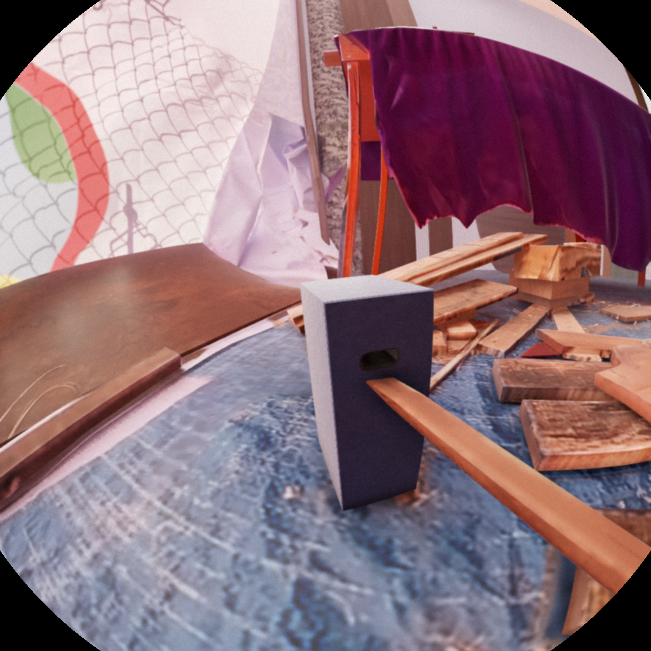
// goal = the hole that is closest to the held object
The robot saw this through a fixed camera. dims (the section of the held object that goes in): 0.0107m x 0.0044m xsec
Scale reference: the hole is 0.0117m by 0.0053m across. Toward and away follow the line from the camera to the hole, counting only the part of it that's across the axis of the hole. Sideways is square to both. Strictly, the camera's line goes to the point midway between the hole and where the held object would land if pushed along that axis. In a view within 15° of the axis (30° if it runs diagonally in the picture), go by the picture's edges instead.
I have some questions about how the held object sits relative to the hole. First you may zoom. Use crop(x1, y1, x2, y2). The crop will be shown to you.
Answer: crop(310, 340, 460, 490)
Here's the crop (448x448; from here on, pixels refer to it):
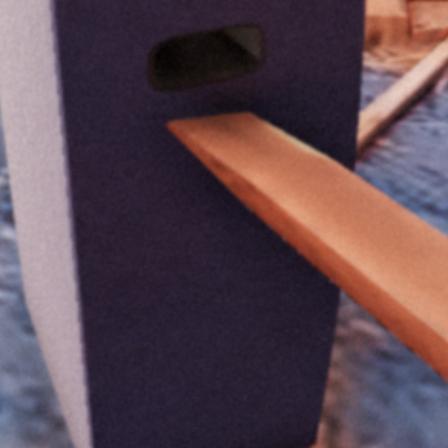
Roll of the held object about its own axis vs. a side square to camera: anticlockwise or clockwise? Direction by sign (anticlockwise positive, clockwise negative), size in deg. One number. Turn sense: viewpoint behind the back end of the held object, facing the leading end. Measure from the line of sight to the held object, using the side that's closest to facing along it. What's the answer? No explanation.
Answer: 36
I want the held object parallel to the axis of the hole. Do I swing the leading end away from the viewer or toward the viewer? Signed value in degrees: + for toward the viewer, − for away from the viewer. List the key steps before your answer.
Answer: Leading end at [209, 119]
30 mm back along its center line: [416, 284]
If it were straight, that would be at [367, 292]
The difference has a component of 33.2 px away from the viewer
At about 7.67 px/mm, that's 33.2 / 7.67 = 4.3 mm
Its back end leans asin(4.3 / 30) = 8° that way, so its leading end points toward the viewer
Answer: -8
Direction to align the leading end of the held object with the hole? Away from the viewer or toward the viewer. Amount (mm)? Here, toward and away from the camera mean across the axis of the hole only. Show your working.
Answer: Leading end at [209, 119], hole at [208, 57]
Gap along the axis ≈ 2.0 mm
Pushed straight in, it lands at [202, 111]
Its miss has a component of 33.8 px away from the viewer
Scale that way ≈ 8.06 px/mm
Offset = 33.8 / 8.06 = 4.2 mm
Answer: toward, 4.2 mm
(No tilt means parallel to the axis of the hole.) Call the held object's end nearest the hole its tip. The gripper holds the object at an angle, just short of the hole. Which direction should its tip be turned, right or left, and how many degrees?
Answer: Right, 6 degrees
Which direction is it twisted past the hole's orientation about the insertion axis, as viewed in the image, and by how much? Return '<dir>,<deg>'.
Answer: clockwise,12
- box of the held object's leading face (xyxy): [166, 110, 250, 128]
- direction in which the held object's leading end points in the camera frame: [-0.38, -0.28, 0.88]
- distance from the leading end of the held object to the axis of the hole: 6.0 mm
